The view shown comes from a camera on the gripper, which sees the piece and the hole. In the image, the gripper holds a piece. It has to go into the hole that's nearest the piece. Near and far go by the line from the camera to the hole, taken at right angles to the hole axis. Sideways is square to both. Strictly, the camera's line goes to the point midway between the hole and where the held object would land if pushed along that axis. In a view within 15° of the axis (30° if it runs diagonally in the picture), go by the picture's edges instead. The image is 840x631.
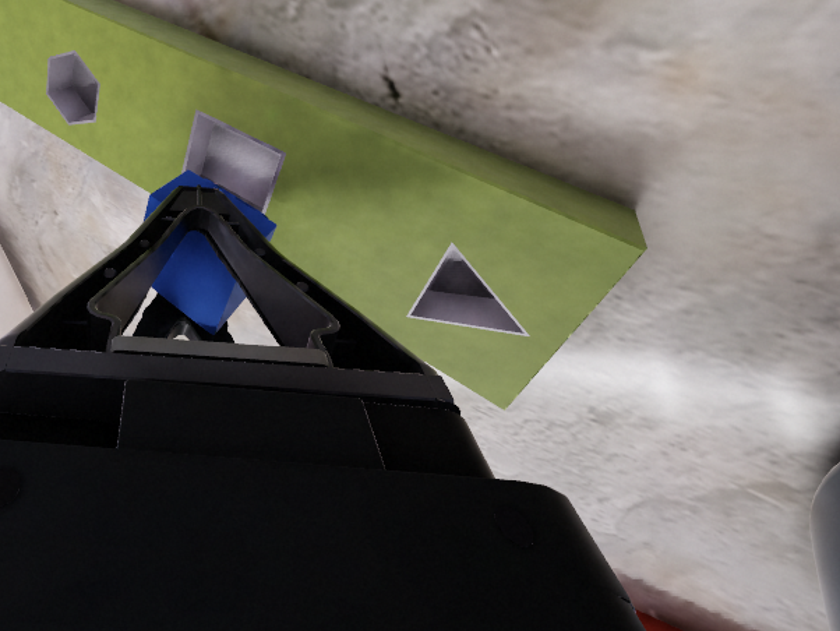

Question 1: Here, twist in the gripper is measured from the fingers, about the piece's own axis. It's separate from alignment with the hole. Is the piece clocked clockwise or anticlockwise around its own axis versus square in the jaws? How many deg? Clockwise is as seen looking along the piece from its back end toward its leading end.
clockwise, 8°

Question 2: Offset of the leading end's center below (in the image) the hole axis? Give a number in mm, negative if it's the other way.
13.4

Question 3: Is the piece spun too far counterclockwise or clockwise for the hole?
Clockwise

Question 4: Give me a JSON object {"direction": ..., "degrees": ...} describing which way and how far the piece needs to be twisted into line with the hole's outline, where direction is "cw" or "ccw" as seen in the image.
{"direction": "ccw", "degrees": 3}

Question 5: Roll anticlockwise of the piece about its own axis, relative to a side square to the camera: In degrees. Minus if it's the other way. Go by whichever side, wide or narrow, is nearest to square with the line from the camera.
21

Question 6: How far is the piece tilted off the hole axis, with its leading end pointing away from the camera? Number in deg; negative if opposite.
-1

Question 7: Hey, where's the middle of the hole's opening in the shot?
[226, 172]

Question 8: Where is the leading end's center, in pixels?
[224, 227]

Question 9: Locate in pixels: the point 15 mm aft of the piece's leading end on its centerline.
[198, 250]

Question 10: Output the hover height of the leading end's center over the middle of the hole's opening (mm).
17.9 mm

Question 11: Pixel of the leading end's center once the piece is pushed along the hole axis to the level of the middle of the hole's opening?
[250, 203]

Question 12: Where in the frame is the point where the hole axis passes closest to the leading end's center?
[199, 193]

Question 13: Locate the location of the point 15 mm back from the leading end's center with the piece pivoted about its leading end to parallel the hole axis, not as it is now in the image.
[199, 250]

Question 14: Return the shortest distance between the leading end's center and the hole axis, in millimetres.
13.4 mm
